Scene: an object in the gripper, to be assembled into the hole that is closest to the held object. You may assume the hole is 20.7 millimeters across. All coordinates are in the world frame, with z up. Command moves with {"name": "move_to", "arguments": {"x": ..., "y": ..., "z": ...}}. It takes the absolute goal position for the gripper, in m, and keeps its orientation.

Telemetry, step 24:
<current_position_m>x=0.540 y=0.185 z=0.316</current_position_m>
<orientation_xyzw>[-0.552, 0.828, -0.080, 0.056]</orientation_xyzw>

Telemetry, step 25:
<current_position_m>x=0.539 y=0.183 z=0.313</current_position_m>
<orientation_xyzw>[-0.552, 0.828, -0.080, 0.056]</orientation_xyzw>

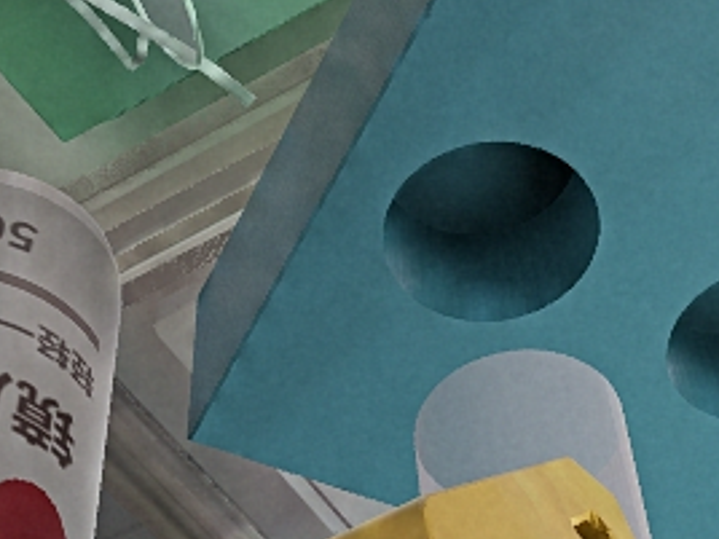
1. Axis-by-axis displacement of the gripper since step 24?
x=-0.001 y=-0.002 z=-0.003
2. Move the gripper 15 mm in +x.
{"name": "move_to", "arguments": {"x": 0.554, "y": 0.183, "z": 0.313}}
